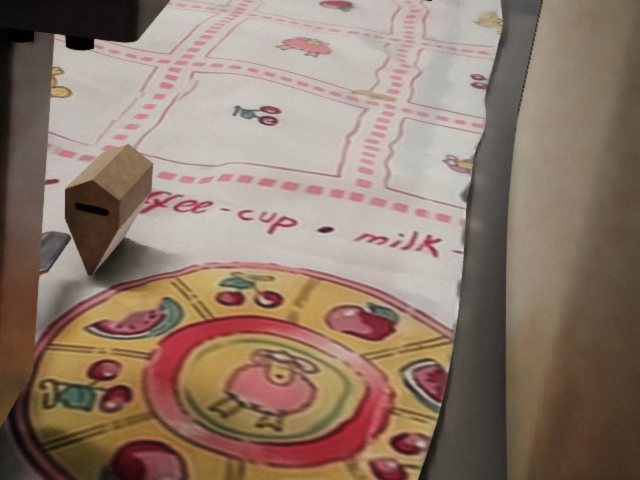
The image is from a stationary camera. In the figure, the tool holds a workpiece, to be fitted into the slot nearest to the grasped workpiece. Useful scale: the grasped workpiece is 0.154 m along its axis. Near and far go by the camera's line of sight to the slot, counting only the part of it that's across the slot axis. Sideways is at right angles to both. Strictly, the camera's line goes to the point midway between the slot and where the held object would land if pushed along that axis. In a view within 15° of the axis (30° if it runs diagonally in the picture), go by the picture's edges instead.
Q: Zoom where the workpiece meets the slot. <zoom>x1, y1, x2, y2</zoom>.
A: <zoom>0, 140, 150, 290</zoom>
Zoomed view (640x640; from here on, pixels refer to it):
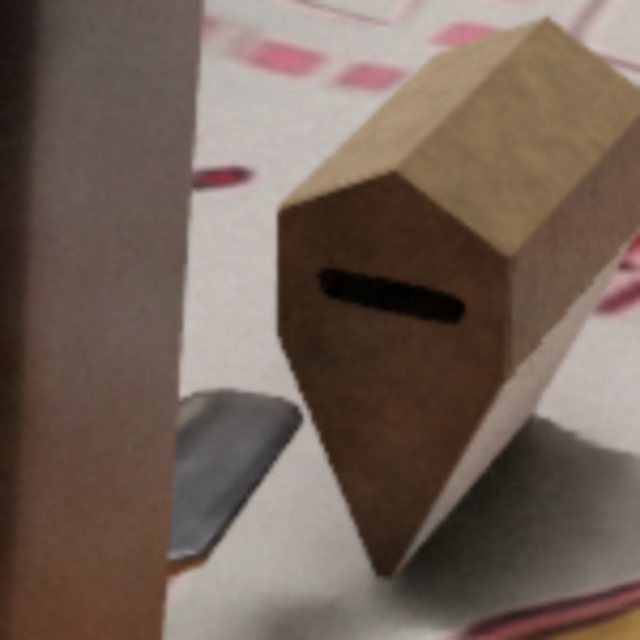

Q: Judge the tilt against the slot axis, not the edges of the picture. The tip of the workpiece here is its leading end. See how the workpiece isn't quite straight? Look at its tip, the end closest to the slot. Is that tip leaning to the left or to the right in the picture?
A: Left

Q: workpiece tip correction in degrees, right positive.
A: 3

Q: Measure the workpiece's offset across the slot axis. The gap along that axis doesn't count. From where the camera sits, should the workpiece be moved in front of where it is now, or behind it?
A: in front

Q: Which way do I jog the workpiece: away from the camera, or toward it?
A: toward
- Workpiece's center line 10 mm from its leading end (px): (199, 465)
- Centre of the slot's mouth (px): (391, 296)
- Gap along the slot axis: 0.9 mm
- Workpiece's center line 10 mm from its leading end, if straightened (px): (175, 474)

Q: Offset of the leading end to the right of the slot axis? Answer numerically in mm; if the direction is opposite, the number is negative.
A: -1.7

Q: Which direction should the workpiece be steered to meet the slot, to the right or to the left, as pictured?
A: It should be steered to the right.

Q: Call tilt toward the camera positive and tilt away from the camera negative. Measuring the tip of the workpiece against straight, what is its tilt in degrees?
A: -8°

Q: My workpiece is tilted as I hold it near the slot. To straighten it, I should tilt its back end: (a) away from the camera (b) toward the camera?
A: a
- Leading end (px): (253, 394)
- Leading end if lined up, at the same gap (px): (384, 303)
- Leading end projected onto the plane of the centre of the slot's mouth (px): (259, 386)
